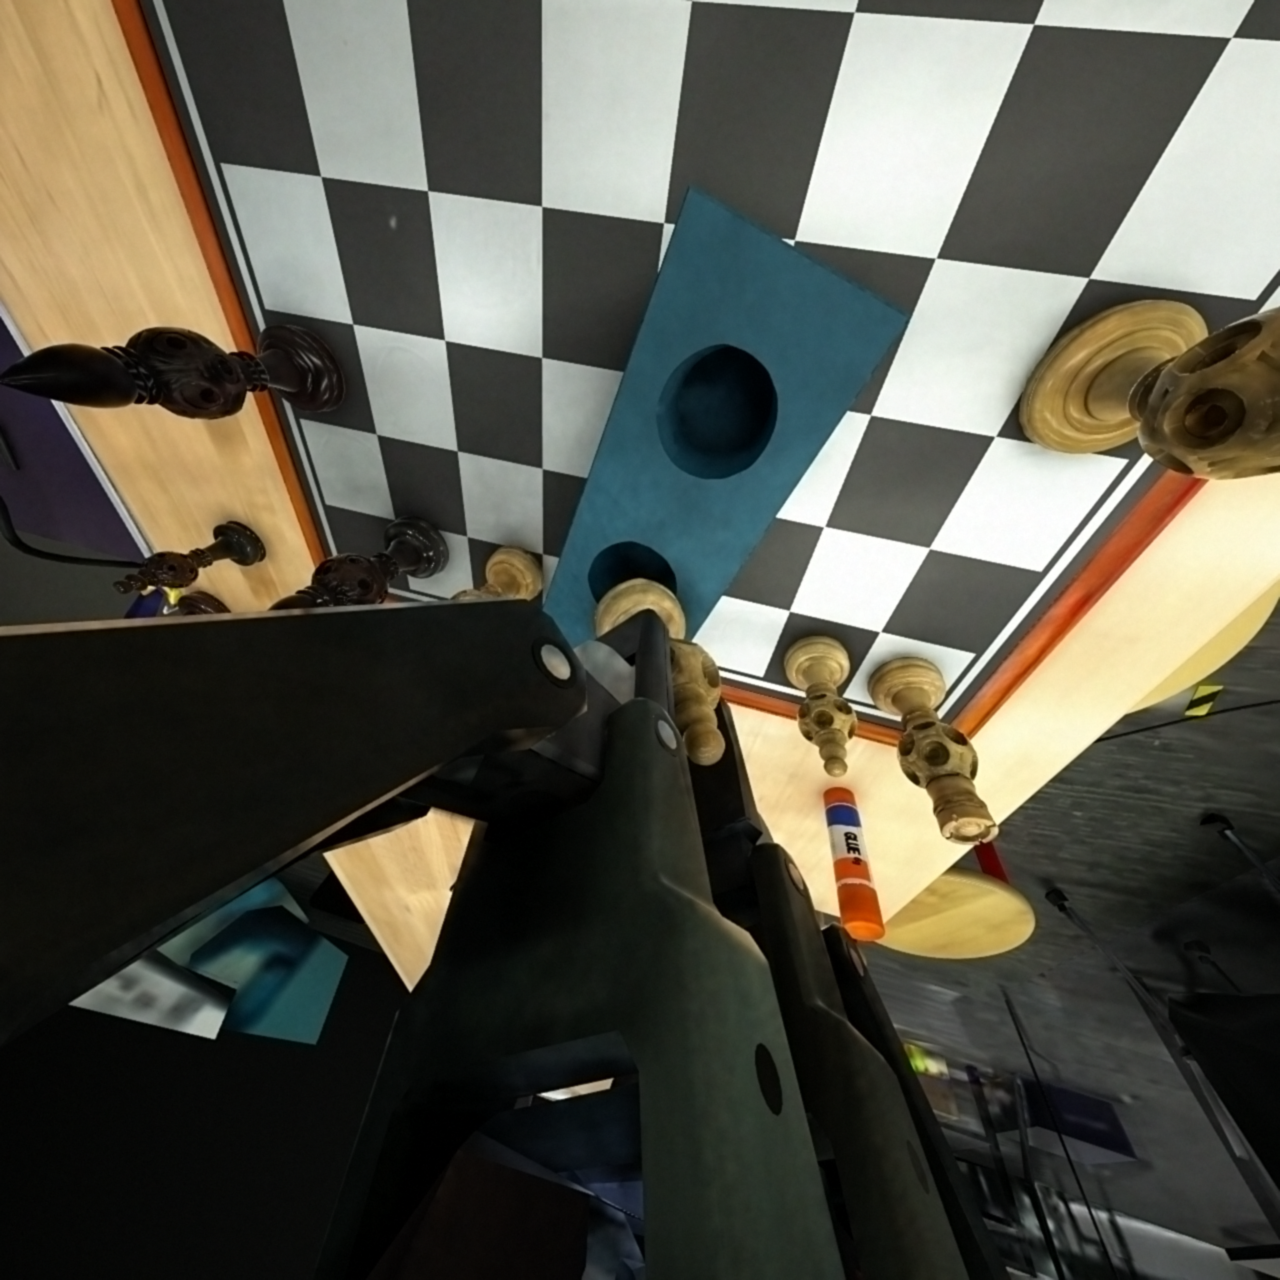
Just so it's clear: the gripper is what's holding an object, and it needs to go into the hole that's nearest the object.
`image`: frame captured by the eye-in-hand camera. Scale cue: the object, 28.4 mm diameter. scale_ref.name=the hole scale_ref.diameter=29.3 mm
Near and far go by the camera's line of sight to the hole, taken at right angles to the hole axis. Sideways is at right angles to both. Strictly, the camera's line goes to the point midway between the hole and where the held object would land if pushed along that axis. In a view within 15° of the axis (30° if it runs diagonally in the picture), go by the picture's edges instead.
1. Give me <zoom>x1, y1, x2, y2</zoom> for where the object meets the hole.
<zoom>350, 480, 790, 920</zoom>
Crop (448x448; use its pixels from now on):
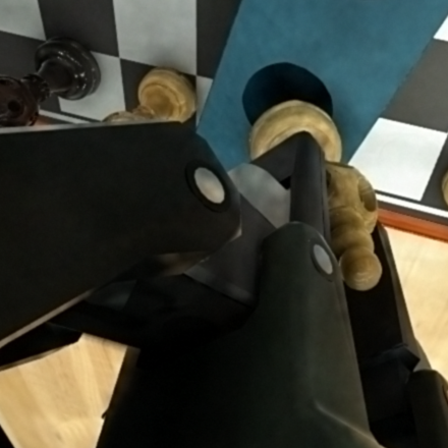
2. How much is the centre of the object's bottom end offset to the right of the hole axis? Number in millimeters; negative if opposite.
6.9
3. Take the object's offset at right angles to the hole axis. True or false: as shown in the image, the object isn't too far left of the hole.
True
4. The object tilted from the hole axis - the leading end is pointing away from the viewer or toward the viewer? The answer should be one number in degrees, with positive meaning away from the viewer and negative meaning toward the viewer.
21
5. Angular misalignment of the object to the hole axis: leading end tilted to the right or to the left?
left
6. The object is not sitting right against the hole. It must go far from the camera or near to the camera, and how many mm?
Near to the camera, by 6.5 mm.
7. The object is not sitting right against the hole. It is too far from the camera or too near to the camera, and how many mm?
Too far from the camera, by 6.5 mm.
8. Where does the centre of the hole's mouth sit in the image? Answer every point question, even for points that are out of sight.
[286, 107]
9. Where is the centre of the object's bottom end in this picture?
[292, 144]
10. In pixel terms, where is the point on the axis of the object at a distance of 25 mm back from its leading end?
[309, 176]
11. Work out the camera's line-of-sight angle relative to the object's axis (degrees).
22
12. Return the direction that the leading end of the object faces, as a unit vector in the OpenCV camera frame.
[-0.18, -0.37, 0.91]
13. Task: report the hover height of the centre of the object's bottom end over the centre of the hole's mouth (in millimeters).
7.6
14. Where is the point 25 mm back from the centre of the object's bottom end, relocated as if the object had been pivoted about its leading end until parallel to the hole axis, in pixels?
[271, 192]
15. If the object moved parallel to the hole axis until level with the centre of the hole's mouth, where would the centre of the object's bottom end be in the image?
[298, 132]
